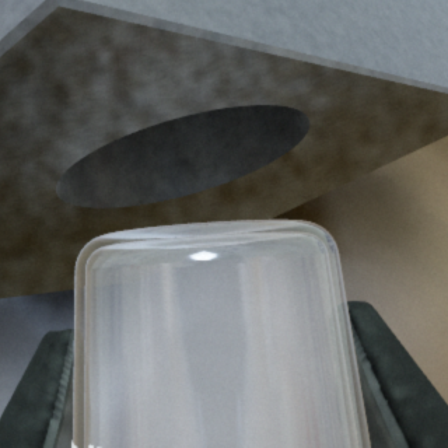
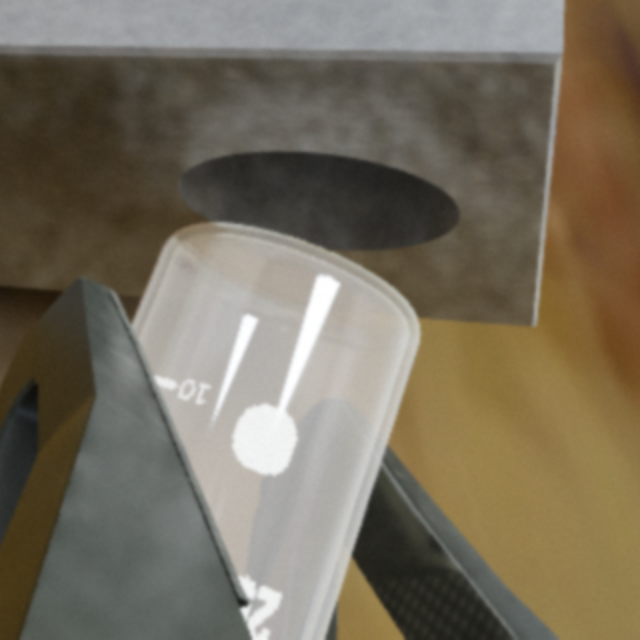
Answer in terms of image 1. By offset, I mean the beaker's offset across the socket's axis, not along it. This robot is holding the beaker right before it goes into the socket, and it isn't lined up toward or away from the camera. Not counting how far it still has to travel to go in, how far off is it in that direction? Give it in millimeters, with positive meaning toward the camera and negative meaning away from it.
-2.9 mm
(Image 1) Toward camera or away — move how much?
2.9 mm toward the camera.
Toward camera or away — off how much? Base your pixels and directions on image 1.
2.9 mm away from the camera.
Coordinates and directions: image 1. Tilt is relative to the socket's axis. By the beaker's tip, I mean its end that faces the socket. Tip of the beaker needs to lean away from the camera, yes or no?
Yes
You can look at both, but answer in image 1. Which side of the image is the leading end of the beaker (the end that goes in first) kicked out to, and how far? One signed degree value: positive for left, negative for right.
-11°
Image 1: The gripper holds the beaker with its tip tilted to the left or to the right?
The tip is tilted to the right.
